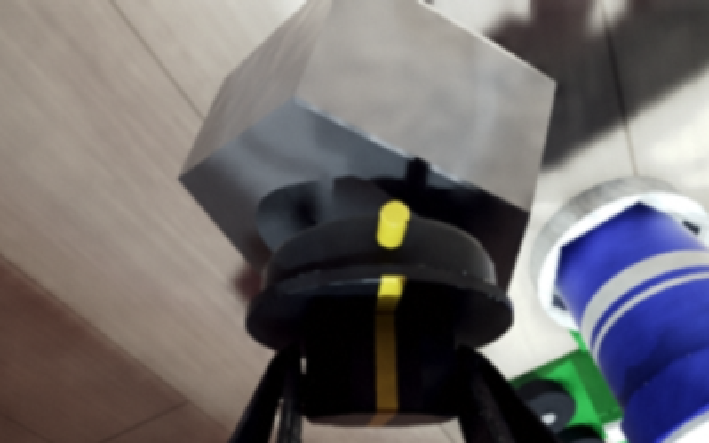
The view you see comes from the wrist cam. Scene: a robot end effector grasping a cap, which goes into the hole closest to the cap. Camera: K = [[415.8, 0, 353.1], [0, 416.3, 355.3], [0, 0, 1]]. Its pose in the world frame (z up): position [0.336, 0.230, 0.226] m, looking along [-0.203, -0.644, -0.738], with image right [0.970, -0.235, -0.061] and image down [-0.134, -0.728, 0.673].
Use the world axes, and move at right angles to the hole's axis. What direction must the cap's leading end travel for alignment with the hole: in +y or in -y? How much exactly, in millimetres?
-y, 17.1 mm
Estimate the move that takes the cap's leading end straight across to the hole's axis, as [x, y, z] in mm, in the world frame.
[-18.0, -17.1, -16.4]
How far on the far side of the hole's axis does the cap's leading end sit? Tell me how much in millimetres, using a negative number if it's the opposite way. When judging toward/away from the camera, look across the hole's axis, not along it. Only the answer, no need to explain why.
-28.1
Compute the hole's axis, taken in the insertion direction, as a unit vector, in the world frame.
[0.34, 0.44, -0.83]
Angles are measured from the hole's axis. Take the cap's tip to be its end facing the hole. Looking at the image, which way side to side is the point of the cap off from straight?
Left
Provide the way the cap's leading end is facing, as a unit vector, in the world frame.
[0.08, 0.54, -0.84]
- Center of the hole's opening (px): x=353, y=254
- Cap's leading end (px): x=376, y=274
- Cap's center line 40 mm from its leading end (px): x=378, y=400
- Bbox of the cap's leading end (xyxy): [267, 212, 488, 312]
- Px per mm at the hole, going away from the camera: 1.2
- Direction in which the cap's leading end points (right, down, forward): [0.00, -0.97, 0.25]
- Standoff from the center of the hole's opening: 19.2 mm
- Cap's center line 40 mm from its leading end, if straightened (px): x=340, y=395
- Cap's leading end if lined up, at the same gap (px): x=339, y=298
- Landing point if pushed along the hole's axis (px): x=391, y=223
